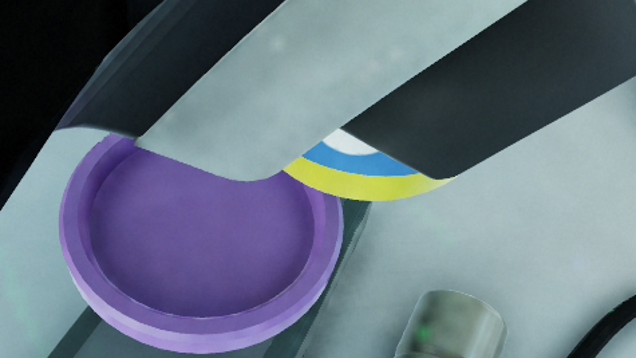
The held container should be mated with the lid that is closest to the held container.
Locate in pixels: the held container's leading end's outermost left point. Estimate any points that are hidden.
(242, 93)
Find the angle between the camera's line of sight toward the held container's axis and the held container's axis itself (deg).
41.6 deg
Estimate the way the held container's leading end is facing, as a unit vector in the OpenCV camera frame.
[0.03, 0.51, 0.86]
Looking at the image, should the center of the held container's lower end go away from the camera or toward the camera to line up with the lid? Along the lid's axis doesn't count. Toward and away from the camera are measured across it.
toward
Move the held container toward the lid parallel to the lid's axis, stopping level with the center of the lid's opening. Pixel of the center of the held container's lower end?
(339, 188)
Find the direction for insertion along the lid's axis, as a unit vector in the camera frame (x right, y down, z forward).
[-0.07, 0.55, 0.83]
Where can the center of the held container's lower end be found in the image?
(364, 101)
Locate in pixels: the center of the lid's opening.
(202, 206)
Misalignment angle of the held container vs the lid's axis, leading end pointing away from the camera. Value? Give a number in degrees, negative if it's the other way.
3.8
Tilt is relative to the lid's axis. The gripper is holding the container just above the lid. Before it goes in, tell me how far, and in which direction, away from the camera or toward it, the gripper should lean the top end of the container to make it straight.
3.8 degrees, away from the camera
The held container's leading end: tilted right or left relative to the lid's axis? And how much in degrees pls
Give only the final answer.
right, 5.4 deg
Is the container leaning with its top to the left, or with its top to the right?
Top to the left
